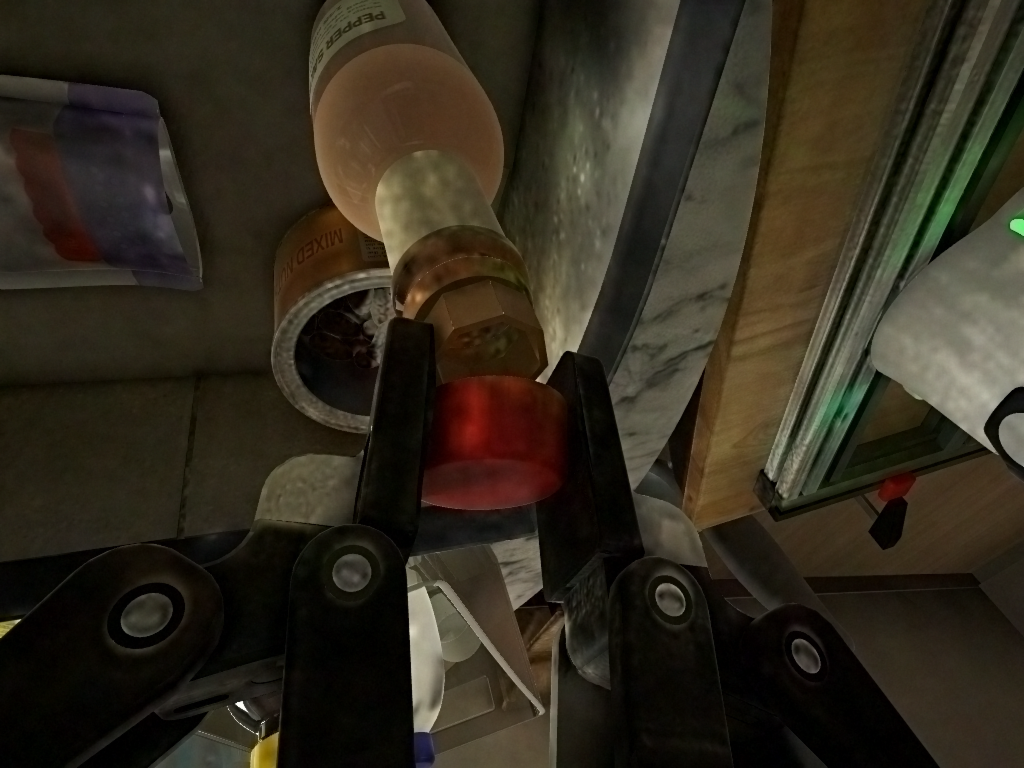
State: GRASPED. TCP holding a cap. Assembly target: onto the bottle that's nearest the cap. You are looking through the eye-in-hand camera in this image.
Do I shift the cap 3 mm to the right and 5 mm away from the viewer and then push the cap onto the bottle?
No. That move goes the wrong way. Tilt the cap's back end 16 degrees to the right and 11 degrees toward the viewer, pivoting on its leading end. Shift the cap 3 mm to the right and 5 mm toward the viewer. Then slide it straight on.
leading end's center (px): (489, 412)
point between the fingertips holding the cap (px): (486, 370)
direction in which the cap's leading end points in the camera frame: [-0.03, -0.85, 0.52]
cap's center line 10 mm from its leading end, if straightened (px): (504, 458)
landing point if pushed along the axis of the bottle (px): (482, 391)
